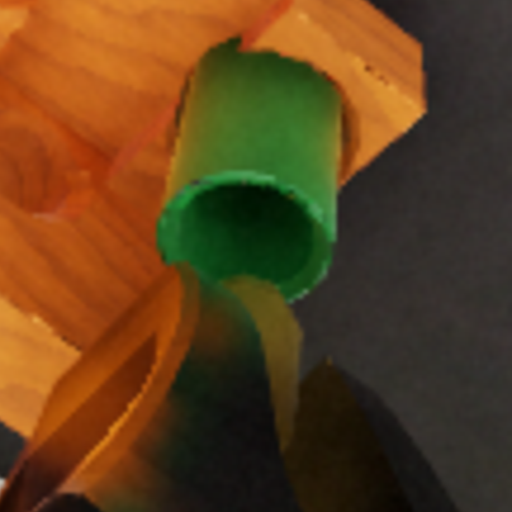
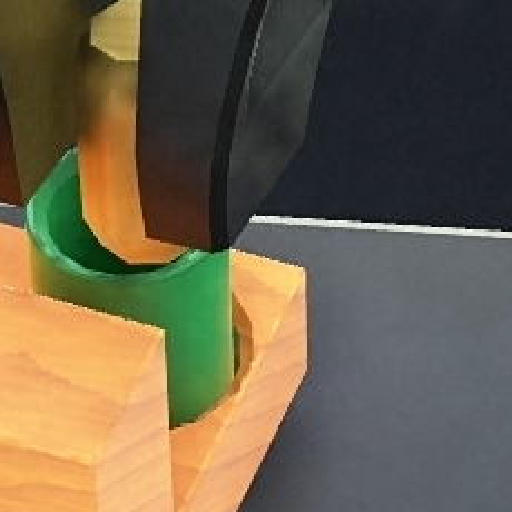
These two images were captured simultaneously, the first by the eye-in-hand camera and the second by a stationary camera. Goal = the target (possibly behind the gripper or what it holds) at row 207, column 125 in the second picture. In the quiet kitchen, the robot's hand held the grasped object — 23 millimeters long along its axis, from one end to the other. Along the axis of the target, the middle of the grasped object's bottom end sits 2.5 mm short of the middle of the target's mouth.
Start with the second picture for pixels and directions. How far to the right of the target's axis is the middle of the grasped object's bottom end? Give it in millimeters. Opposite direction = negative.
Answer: 2.0
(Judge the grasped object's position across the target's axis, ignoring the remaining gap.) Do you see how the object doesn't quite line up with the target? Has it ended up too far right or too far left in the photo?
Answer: It's ended up too far right.
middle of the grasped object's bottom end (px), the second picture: (150, 233)
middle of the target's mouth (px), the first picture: (243, 245)
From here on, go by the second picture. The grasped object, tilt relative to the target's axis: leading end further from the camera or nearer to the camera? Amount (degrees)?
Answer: nearer, 4°
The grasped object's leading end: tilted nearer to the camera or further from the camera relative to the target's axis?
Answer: nearer
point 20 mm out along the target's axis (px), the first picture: (222, 385)
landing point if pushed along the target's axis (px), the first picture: (247, 290)
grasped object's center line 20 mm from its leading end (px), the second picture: (138, 56)
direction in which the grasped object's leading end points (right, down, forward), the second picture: [0.02, 0.69, 0.72]
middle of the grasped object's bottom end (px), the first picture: (244, 306)
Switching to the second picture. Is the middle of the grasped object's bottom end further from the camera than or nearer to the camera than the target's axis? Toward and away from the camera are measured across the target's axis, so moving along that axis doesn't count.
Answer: nearer
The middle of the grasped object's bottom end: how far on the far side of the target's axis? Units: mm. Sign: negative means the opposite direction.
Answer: -5.7
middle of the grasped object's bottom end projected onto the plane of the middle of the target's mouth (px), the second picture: (151, 253)
